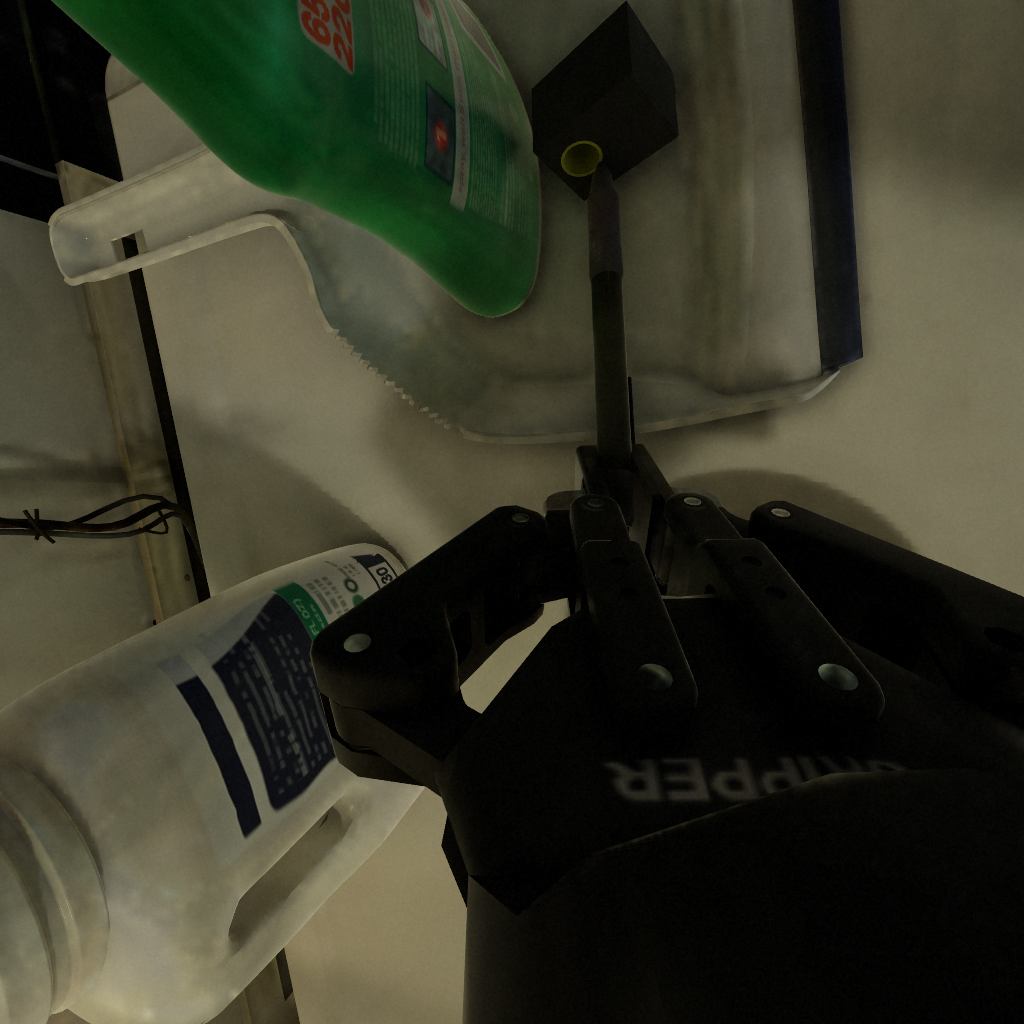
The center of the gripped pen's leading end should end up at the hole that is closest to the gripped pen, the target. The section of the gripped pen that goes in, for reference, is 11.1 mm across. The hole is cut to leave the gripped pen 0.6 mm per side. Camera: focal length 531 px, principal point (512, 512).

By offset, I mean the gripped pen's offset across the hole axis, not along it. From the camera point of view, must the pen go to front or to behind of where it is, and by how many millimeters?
To front, 2 mm
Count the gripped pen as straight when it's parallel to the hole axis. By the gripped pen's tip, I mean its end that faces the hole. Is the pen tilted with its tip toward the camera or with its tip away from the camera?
It's tilted 2° with its tip away from the camera.
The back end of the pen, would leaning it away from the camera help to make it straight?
Yes
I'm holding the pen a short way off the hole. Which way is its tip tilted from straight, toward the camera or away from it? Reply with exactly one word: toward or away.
away
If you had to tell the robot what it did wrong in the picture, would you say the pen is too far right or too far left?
I'd say it's too far right.
